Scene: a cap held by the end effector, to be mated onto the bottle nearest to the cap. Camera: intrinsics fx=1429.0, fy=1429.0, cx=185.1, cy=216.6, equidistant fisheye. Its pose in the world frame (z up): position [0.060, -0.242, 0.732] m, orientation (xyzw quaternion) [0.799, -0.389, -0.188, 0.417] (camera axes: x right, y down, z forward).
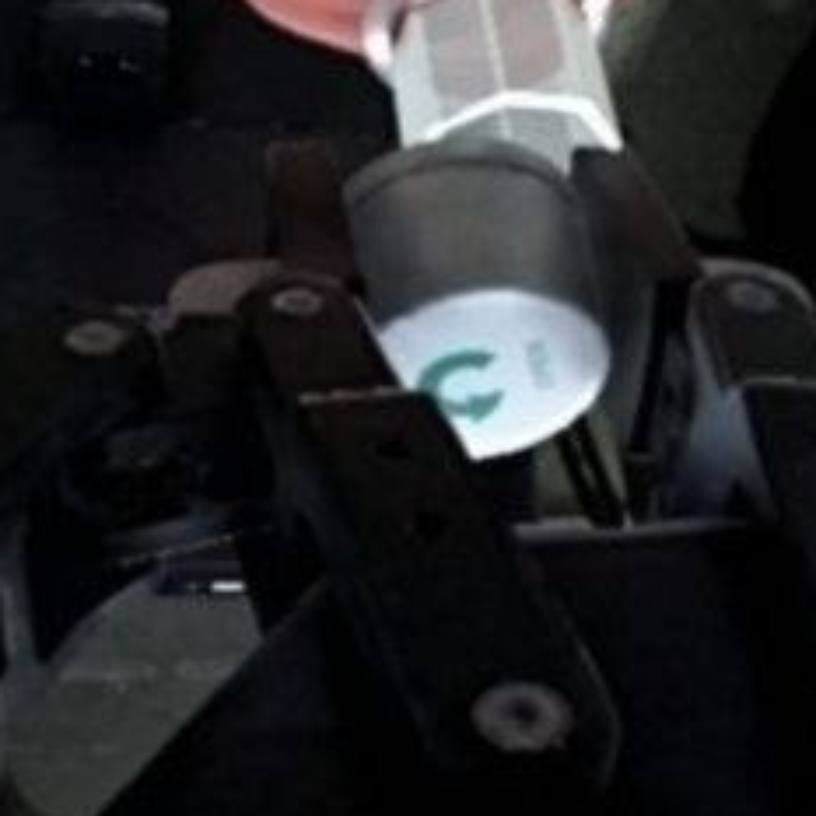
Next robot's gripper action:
Swing the cap's tail end 9° to the far side, pivoting on its leading end. Shift the cap 8.8 mm right and 3.2 mm to the near side. Then push it straight on.

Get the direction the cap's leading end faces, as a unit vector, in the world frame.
[-0.12, -0.12, -0.99]

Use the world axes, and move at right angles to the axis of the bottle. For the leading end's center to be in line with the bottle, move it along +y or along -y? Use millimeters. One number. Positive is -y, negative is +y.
2.5

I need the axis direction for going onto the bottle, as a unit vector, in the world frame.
[0.00, 0.00, -1.00]

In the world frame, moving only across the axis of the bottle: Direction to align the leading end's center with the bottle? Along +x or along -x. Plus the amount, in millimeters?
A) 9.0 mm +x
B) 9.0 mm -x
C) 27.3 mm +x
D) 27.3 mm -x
A

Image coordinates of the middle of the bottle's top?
(514, 163)

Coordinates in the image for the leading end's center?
(452, 230)

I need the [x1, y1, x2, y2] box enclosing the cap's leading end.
[323, 133, 580, 316]

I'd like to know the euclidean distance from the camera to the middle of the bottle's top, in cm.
17.3 cm

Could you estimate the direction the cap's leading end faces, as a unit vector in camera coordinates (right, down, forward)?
[0.00, -0.71, 0.71]

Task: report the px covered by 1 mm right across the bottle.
8.2

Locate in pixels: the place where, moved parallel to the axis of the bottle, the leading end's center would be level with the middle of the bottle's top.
(446, 191)

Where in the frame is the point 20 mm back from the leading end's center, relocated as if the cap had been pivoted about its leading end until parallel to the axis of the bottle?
(474, 376)
